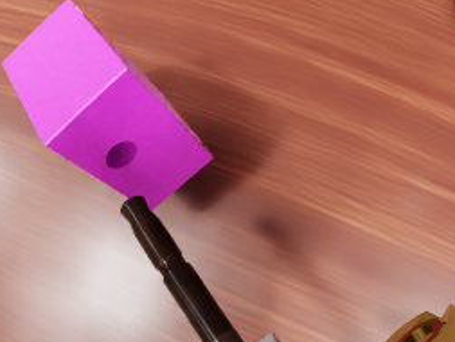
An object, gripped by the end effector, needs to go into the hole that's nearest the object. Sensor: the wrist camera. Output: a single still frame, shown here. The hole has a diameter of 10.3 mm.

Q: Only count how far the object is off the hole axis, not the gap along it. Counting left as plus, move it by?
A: -5.1 mm

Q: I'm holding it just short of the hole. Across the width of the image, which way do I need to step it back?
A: To the right.

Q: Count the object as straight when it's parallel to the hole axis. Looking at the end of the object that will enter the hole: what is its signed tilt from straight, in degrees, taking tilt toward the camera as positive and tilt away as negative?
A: 7°

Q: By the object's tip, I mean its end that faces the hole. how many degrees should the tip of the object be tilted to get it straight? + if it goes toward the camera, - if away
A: -7°

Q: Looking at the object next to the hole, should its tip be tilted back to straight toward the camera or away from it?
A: Its tip should be tilted back away from the camera.
